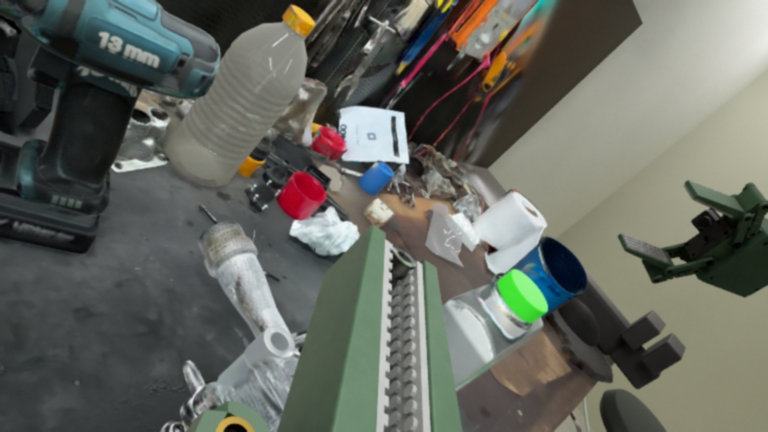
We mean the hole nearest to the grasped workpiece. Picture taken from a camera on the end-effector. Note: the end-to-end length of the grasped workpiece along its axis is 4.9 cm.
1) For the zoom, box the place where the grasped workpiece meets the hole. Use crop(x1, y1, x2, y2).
crop(240, 310, 340, 410)
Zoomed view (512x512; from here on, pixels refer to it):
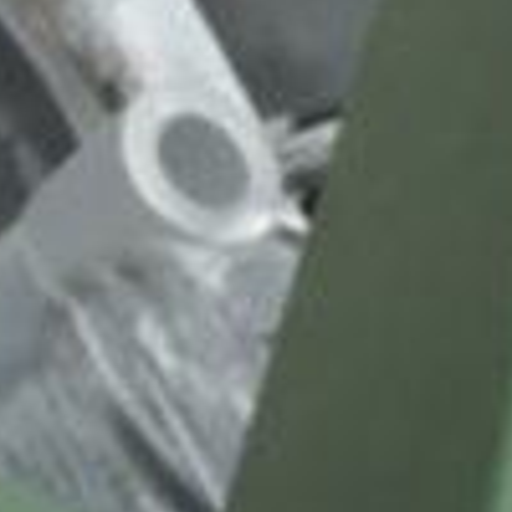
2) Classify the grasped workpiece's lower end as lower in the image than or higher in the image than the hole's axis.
Lower
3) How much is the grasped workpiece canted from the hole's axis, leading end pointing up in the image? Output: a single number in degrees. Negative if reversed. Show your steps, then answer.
Leading end at [331, 225]
10 mm back along its center line: [425, 134]
If it were straight, that would be at [427, 137]
The difference has a component of 3.5 px up in the image
At about 16.69 px/mm, that's 3.5 / 16.69 = 0.2 mm
Its tail end leans asin(0.2 / 10) = 1° that way, so its leading end points down in the image
Answer: -1
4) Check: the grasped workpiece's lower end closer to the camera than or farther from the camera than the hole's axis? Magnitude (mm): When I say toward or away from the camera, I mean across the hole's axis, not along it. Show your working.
Leading end at [331, 225], hole at [205, 159]
Gap along the axis ≈ 1.5 mm
Pushed straight in, it lands at [317, 238]
Its miss has a component of 30.6 px farther from the camera
Scale that way ≈ 11.3 px/mm
Offset = 30.6 / 11.3 = 2.7 mm
Answer: Farther, 2.7 mm
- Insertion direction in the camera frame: [-0.64, 0.64, 0.42]
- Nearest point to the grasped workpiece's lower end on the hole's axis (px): [219, 146]
